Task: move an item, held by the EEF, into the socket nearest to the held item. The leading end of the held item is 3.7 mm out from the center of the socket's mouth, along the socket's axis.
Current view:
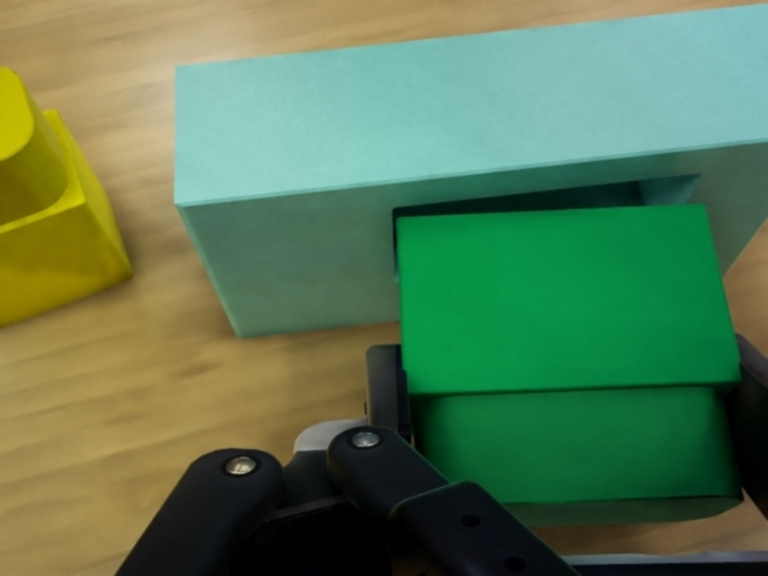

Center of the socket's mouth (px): [537, 232]
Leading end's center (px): [539, 245]
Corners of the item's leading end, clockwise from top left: [396, 216], [706, 202], [663, 270], [399, 282]
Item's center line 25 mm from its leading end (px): [553, 351]
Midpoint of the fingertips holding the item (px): [550, 375]
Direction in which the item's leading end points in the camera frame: [-0.03, -0.91, 0.42]
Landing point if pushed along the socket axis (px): [536, 231]
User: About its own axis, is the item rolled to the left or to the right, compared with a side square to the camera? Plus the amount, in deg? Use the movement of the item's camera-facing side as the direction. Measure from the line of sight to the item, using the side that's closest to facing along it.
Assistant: Right, 11°
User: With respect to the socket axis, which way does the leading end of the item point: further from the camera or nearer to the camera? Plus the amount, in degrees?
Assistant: Nearer, 1°
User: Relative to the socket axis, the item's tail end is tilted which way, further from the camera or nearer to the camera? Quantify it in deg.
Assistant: Further, 1°
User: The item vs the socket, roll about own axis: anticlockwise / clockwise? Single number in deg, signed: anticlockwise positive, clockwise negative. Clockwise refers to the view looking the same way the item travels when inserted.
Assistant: 1
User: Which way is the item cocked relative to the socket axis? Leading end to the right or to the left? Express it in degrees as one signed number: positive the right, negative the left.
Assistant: 5
